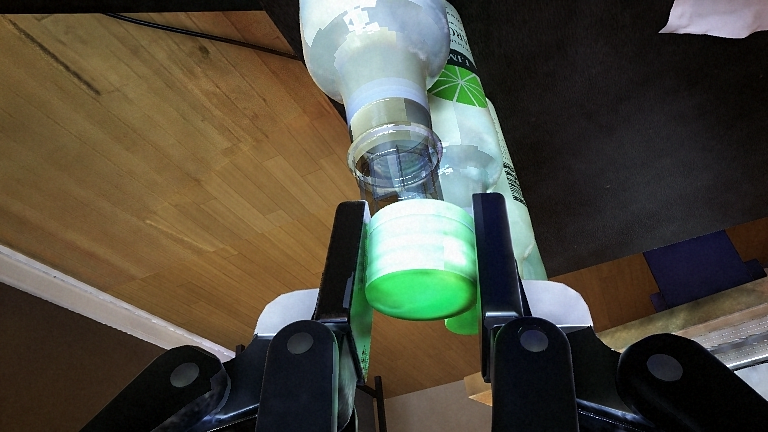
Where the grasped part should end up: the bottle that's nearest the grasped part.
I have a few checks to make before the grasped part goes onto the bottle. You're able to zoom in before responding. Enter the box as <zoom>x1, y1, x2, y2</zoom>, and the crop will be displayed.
<zoom>320, 140, 520, 340</zoom>
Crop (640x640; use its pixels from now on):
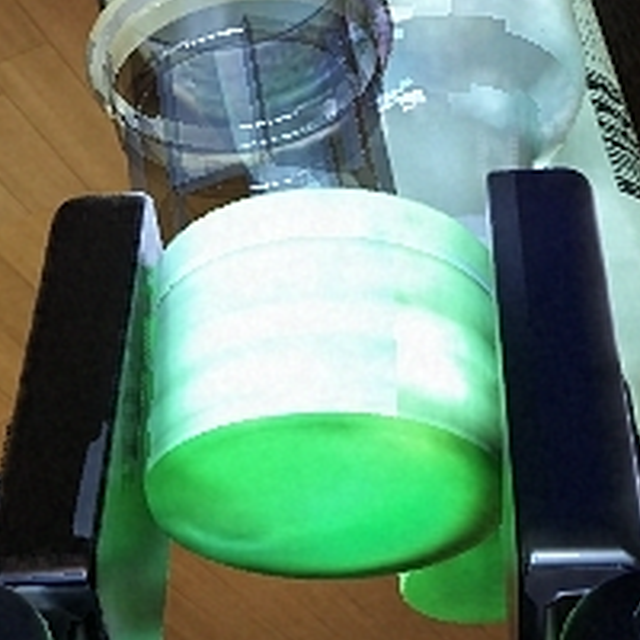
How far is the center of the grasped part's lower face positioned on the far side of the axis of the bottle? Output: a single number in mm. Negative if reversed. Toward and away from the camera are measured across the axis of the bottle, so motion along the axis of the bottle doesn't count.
-2.2
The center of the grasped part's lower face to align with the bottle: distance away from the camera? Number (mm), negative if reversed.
+2.2
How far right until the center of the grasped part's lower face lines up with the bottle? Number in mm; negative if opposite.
-3.4
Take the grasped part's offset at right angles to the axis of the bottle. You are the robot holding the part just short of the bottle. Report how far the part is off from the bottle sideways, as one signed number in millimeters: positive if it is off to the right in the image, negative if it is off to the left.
+3.4 mm
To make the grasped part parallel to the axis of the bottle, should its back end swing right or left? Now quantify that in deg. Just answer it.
right, 8.2°
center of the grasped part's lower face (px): [324, 289]
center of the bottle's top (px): [269, 233]
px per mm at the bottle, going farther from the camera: 7.4
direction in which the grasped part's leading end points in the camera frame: [0.03, -0.82, 0.57]
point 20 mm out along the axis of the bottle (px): [307, 461]
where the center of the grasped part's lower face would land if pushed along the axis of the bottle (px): [310, 209]
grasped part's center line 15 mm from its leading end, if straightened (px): [357, 470]
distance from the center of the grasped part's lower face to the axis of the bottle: 4.1 mm
